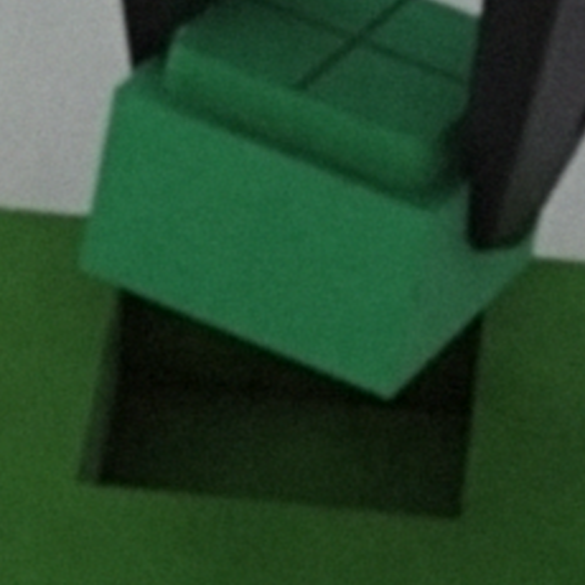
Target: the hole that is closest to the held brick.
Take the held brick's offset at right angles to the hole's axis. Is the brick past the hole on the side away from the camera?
Yes
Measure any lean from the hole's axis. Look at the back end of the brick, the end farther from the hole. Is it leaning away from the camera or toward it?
Away
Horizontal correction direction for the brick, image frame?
left
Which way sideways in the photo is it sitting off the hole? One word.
right
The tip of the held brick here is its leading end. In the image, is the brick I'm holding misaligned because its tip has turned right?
No
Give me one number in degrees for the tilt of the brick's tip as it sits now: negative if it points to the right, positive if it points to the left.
+8°
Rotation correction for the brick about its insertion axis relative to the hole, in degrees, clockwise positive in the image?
-21
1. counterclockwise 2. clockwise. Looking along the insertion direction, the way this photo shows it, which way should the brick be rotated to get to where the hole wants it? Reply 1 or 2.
1
